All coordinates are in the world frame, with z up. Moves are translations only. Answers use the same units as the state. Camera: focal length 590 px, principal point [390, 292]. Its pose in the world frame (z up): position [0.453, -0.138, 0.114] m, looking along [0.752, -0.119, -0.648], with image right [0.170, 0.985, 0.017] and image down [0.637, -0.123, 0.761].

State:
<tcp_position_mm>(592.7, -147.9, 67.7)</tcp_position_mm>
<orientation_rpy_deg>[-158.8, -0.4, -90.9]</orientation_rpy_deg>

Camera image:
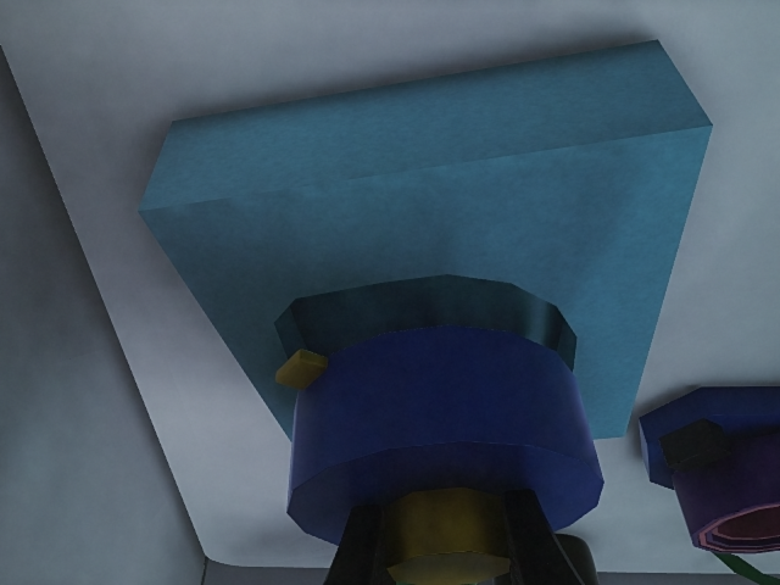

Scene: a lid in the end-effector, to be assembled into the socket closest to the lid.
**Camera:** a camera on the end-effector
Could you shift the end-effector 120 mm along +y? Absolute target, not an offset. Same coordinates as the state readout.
(592.7, -27.9, 67.7)
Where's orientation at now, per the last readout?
[-158.8, -0.4, -90.9]
